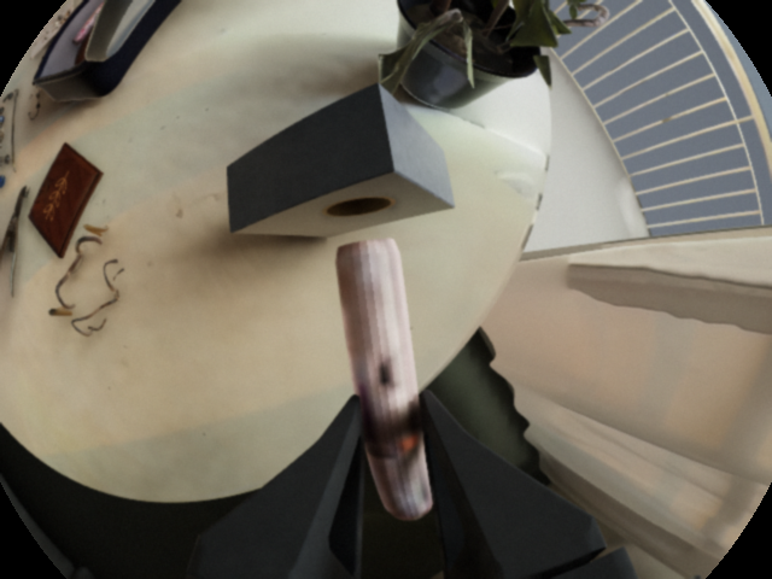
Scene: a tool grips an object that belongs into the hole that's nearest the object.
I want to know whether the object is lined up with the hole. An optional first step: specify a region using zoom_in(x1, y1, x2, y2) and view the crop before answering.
zoom_in(220, 110, 570, 460)
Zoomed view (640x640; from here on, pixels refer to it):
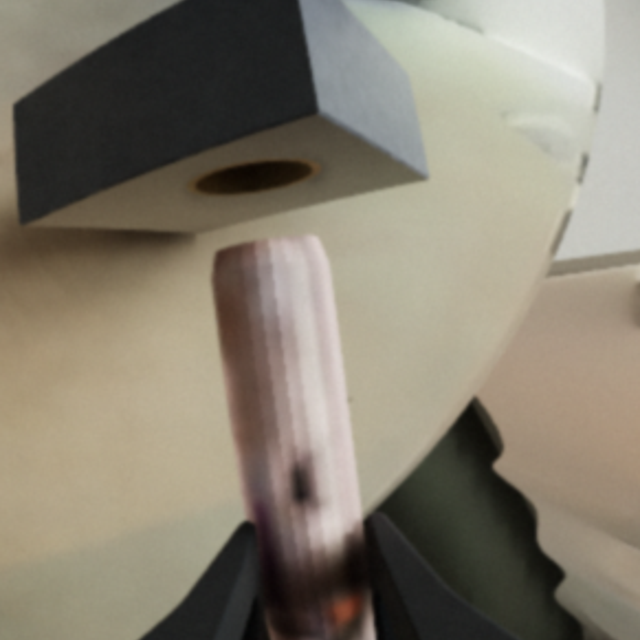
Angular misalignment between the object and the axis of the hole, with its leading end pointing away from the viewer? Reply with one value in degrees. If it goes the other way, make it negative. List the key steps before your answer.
If it were straight, the object would be seen about 83° from end-on
It's seen about 83° from end-on
Its rear end leans 83 - 83 = 0°
So: 0
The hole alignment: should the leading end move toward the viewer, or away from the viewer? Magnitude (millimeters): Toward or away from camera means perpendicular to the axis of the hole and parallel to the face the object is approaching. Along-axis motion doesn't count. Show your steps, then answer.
Leading end at (266, 245), hole at (254, 178)
Gap along the axis ≈ 17.0 mm
Pushed straight in, it lands at (254, 163)
Its miss has a component of 15.5 px toward the viewer
Scale that way ≈ 1.18 px/mm
Offset = 15.5 / 1.18 = 13.1 mm
So: Away, 13.1 mm
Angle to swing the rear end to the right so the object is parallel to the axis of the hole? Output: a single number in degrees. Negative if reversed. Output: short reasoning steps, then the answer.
Leading end at (266, 245)
50 mm back along its center line: (304, 491)
If it were straight, that would be at (305, 490)
The difference has a component of 0.3 px to the left
At about 4.89 px/mm, that's 0.3 / 4.89 = 0.1 mm
Its rear end leans asin(0.1 / 50) = 0° that way
So: 0
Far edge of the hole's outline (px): (256, 191)
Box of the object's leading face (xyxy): [212, 234, 319, 255]
